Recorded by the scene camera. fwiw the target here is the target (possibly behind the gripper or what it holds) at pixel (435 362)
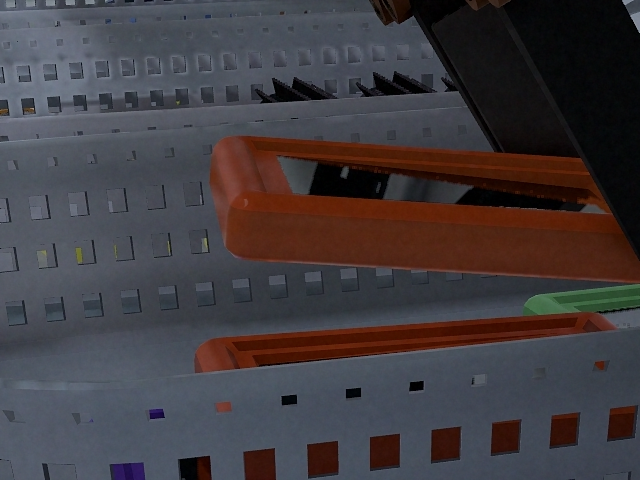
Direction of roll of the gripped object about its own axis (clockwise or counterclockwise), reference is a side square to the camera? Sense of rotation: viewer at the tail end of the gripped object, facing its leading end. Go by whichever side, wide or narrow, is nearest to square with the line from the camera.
counterclockwise

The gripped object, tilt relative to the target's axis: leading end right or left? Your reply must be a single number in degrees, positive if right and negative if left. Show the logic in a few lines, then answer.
Leading end at [446, 235]
10 mm back along its center line: [450, 192]
If it were straight, that would be at [445, 192]
The difference has a component of 4.9 px right
At about 4.43 px/mm, that's 4.9 / 4.43 = 1.1 mm
Its tail end leans asin(1.1 / 10) = 6° that way, so its leading end points left
Answer: -6

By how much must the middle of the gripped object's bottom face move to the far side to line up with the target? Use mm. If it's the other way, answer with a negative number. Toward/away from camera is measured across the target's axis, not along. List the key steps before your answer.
Leading end at [446, 235], target at [435, 362]
Gap along the axis ≈ 29.7 mm
Pushed straight on, it lands at [447, 360]
Its miss has a component of 2.0 px to the far side
Scale that way ≈ 1.26 px/mm
Offset = 2.0 / 1.26 = 1.6 mm
Answer: -1.6

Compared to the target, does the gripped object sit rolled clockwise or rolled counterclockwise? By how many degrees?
4° clockwise

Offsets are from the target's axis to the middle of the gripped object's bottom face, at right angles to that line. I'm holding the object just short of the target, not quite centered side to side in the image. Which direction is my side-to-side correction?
Leftward.

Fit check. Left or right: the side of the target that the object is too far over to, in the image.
Right

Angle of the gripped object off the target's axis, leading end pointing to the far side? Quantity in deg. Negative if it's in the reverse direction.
-1

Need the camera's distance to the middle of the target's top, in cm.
44.3 cm

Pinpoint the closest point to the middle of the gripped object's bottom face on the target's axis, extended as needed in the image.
[434, 236]

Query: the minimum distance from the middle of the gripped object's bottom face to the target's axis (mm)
3.2
